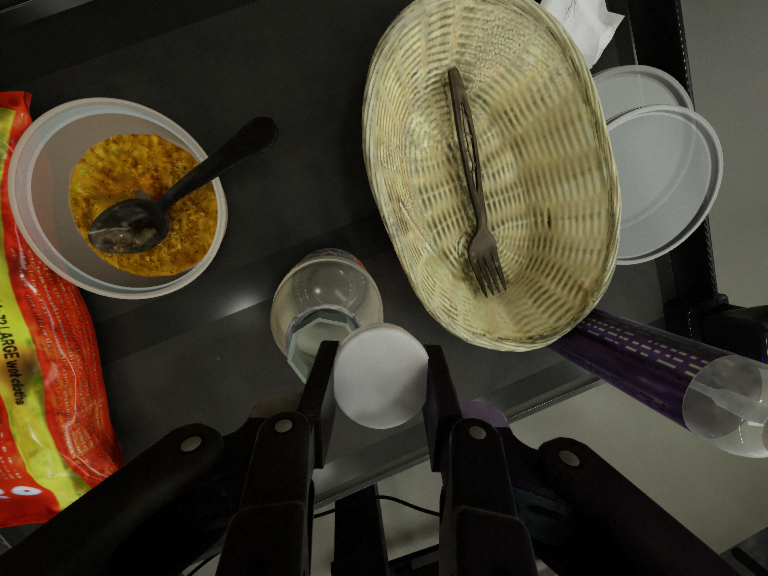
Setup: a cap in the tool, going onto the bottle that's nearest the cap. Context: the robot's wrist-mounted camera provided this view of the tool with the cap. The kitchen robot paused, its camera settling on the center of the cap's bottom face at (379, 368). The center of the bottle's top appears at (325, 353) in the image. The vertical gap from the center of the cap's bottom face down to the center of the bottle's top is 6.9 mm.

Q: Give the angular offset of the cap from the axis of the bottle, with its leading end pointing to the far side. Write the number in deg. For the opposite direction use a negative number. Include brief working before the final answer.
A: If it were straight, the cap would be seen about 26° from end-on
It's seen about 13° from end-on
Its back end leans 26 - 13 = 13° to the near side, so its leading end points to the far side
=> 13

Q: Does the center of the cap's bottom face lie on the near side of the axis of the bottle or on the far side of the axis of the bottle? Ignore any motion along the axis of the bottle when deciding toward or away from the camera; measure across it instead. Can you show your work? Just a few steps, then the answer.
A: Leading end at (379, 368), bottle at (325, 353)
Gap along the axis ≈ 6.9 mm
Pushed straight on, it lands at (377, 360)
Its miss has a component of 12.5 px to the far side
Scale that way ≈ 2.42 px/mm
Offset = 12.5 / 2.42 = 5.2 mm
=> far side

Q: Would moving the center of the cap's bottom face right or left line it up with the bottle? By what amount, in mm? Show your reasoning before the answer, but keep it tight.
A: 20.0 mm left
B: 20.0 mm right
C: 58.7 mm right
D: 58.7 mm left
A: Leading end at (379, 368), bottle at (325, 353)
Gap along the axis ≈ 6.9 mm
Pushed straight on, it lands at (377, 360)
Its miss has a component of 52.1 px right
Scale that way ≈ 2.6 px/mm
Offset = 52.1 / 2.6 = 20.0 mm
=> A
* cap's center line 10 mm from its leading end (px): (381, 374)
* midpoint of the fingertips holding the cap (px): (381, 363)
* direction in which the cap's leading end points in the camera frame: [-0.07, 0.04, 1.00]
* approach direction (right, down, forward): [-0.13, -0.19, 0.97]
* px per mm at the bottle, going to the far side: 2.5
